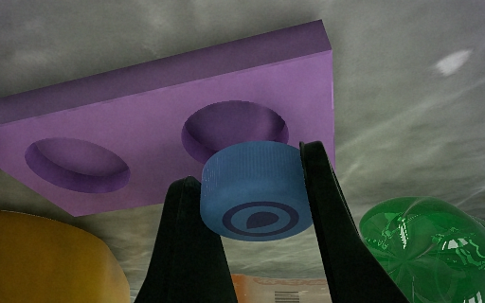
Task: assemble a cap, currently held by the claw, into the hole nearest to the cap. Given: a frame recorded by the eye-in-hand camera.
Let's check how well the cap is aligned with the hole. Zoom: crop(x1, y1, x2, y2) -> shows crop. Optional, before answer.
crop(90, 0, 390, 300)
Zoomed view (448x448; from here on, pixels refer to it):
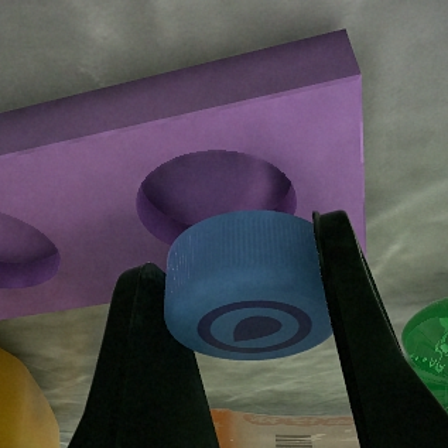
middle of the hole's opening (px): (216, 209)
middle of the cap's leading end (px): (250, 264)
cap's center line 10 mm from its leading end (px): (253, 309)
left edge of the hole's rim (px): (137, 212)
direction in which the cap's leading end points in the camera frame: [-0.01, -0.78, 0.63]
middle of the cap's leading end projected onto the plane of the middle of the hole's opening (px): (247, 207)
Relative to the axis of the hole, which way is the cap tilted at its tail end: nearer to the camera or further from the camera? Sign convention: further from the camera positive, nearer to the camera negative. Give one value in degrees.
-1
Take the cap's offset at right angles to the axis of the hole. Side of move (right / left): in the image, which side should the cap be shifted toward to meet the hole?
Left
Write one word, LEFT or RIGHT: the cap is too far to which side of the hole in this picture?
RIGHT
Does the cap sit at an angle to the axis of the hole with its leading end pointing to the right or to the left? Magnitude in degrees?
1 degree right
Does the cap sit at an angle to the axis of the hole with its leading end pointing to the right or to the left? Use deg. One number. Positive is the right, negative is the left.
1
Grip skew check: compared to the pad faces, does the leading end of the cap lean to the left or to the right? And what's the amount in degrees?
0 degrees
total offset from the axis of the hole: 6.7 mm
